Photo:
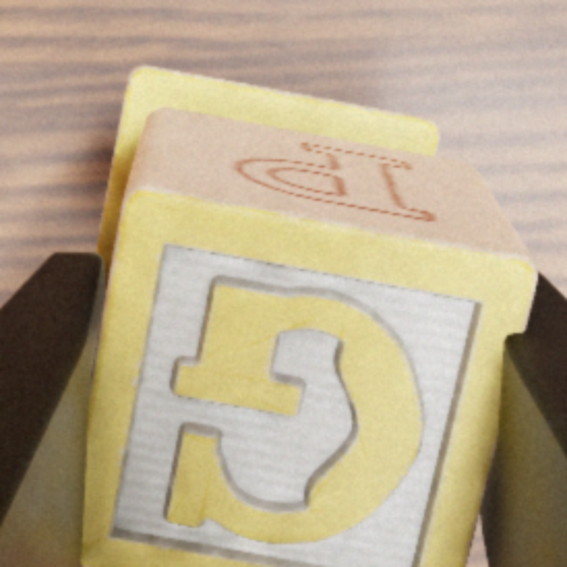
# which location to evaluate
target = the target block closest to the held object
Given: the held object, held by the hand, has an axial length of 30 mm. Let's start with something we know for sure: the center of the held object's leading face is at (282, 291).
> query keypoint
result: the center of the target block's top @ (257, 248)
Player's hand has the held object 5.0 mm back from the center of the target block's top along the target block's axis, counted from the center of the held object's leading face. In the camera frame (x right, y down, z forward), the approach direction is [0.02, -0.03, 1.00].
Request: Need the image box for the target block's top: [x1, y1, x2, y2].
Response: [70, 59, 446, 435]
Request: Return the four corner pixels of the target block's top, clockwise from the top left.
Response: (128, 59), (446, 119), (385, 435), (70, 375)
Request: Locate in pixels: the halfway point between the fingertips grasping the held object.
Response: (262, 310)
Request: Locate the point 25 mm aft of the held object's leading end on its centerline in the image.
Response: (291, 392)
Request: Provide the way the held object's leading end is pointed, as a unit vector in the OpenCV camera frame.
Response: [0.03, -0.24, 0.97]
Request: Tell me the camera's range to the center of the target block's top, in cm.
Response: 14.8 cm
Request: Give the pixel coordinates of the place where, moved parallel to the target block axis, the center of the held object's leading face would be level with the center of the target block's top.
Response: (279, 285)
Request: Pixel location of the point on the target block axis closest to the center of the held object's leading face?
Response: (258, 252)
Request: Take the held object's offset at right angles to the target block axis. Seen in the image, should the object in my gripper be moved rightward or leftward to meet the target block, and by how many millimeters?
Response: Leftward, 2.1 mm
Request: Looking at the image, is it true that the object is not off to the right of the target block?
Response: No
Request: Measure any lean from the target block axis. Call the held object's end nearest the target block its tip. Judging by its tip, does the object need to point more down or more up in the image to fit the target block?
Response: down
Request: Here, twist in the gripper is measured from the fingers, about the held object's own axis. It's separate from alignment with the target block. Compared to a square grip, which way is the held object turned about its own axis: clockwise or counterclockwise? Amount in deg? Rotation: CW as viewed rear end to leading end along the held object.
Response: clockwise, 9 degrees
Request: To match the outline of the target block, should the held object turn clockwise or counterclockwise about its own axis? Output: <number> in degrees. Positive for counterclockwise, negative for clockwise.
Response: 0
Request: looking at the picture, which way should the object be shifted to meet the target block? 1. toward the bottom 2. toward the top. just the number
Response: 2
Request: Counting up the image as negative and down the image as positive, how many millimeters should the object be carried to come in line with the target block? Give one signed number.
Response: -3.6 mm
